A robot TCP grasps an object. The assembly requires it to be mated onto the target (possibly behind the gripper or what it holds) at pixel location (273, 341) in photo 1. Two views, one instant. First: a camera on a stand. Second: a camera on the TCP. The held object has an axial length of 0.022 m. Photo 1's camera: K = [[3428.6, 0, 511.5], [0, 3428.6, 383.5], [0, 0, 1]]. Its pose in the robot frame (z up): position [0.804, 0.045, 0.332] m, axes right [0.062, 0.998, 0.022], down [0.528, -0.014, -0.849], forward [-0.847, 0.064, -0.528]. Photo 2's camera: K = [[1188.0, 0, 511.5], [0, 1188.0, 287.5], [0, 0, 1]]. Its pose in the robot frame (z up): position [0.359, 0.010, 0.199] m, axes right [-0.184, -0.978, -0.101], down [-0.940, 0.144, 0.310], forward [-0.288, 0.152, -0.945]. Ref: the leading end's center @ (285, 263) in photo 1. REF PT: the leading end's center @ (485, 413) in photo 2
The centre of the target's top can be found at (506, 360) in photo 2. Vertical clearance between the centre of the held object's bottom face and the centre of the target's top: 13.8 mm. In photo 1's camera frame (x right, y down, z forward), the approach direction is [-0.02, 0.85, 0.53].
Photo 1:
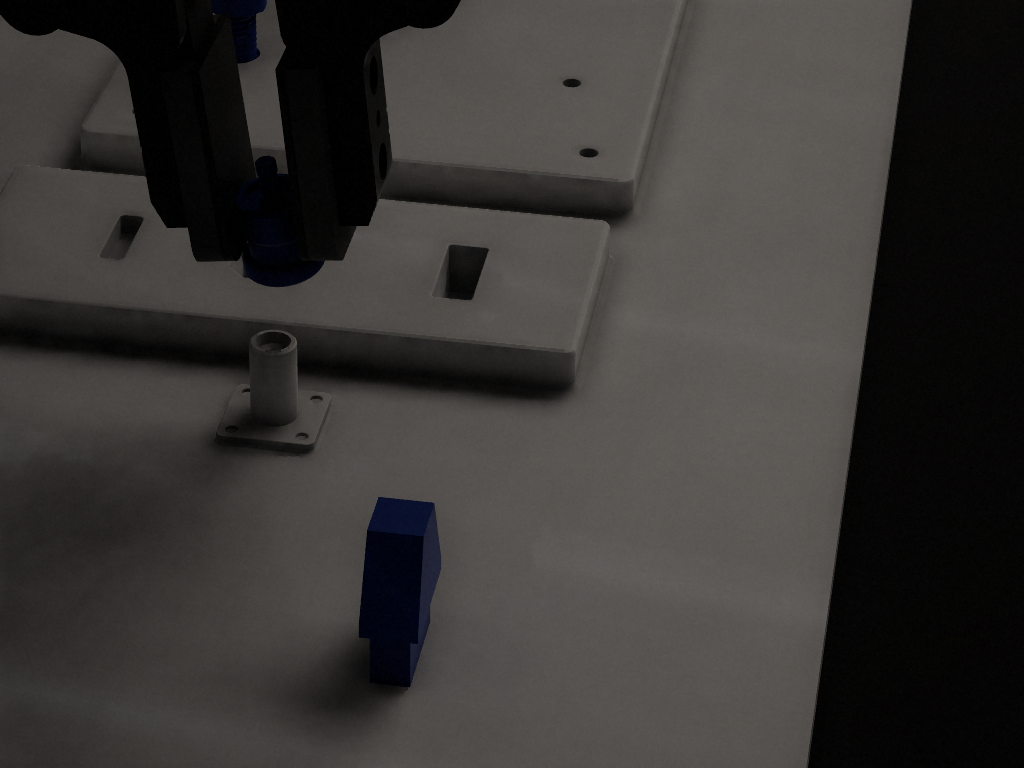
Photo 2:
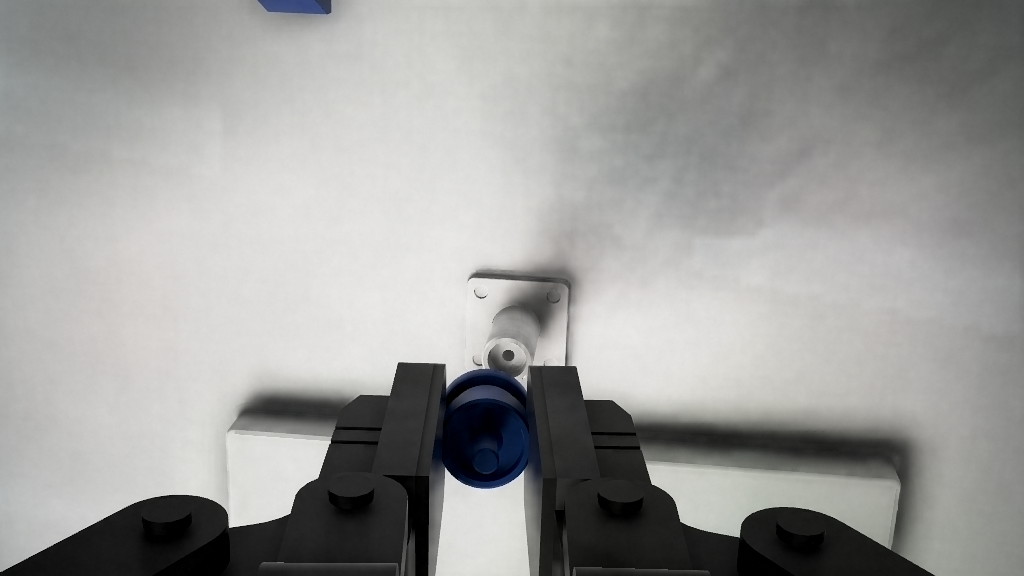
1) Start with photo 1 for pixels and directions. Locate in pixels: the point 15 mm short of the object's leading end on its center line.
(271, 192)
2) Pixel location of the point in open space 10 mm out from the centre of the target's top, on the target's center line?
(272, 291)
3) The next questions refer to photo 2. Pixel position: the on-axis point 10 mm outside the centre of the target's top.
(500, 384)
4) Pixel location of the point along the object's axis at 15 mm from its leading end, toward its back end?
(485, 445)
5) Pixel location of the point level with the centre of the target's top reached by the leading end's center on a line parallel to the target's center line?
(496, 378)
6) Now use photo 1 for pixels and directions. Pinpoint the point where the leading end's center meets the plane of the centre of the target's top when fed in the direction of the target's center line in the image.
(286, 332)
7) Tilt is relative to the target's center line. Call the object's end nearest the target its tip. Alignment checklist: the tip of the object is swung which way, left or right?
right
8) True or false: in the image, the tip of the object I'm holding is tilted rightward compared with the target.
True
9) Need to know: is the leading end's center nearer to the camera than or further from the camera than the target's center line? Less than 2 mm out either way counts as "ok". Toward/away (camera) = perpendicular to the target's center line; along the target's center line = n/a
Further
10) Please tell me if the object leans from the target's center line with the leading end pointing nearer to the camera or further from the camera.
Further
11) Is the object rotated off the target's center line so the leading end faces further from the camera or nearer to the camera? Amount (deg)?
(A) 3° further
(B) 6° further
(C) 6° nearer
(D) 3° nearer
B
